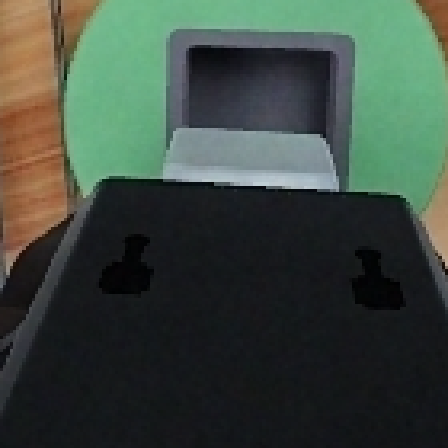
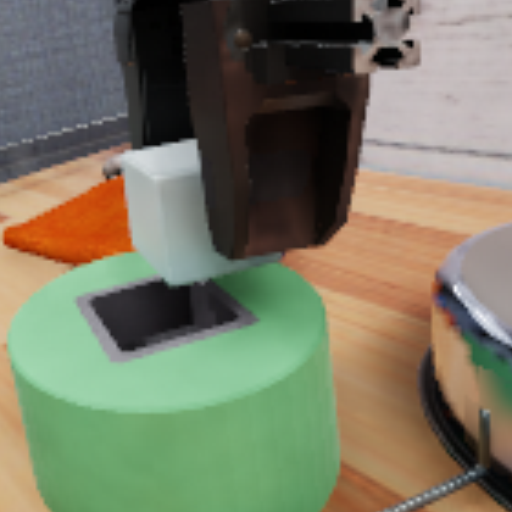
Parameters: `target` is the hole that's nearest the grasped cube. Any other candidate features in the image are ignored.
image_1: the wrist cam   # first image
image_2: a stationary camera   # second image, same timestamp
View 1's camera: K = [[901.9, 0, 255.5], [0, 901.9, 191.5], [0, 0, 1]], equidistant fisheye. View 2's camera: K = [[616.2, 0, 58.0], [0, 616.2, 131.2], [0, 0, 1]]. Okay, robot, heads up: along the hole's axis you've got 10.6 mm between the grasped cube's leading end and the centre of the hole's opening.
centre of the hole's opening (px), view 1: (259, 122)
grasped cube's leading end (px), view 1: (245, 201)
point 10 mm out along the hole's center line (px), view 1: (259, 135)
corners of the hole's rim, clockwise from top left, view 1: (184, 45), (338, 50), (330, 197), (182, 192)
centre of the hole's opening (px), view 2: (158, 308)
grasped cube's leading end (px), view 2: (202, 254)
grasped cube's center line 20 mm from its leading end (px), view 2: (192, 167)
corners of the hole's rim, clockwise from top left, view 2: (86, 299), (187, 271), (242, 319), (122, 354)
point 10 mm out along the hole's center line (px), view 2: (152, 266)
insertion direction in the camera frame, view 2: [0.17, 0.97, 0.19]
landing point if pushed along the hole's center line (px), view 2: (208, 299)
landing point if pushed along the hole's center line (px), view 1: (245, 183)
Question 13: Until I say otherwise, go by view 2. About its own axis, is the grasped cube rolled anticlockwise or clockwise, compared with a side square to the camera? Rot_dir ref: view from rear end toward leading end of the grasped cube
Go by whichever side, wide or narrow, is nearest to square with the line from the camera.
anticlockwise
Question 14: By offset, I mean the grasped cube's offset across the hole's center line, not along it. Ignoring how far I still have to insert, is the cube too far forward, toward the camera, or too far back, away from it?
It's too far back.
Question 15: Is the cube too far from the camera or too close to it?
Too far from the camera, by 2 mm.
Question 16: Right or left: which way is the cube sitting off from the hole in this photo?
right
